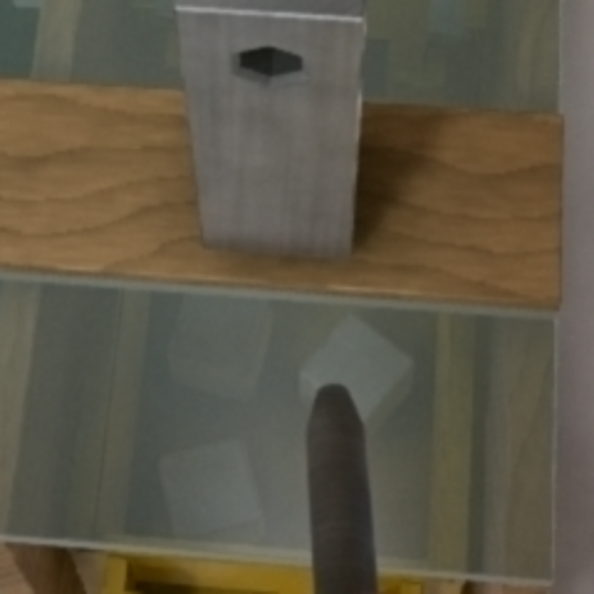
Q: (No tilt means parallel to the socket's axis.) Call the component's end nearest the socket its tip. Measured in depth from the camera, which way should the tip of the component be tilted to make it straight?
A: Toward the camera

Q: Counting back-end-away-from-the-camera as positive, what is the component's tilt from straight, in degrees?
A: -18 degrees

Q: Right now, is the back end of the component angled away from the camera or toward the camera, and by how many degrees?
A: Toward the camera, 18 degrees

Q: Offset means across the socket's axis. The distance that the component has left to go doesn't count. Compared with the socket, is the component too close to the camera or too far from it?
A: Too close

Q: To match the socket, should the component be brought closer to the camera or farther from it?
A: Farther

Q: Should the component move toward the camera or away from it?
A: away

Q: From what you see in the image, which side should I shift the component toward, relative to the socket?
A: The left

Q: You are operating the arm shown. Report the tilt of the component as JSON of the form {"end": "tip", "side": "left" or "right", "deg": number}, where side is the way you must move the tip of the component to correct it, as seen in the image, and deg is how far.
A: {"end": "tip", "side": "right", "deg": 6}

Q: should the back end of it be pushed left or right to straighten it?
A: left

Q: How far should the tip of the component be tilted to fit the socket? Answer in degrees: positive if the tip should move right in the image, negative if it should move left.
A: +6°
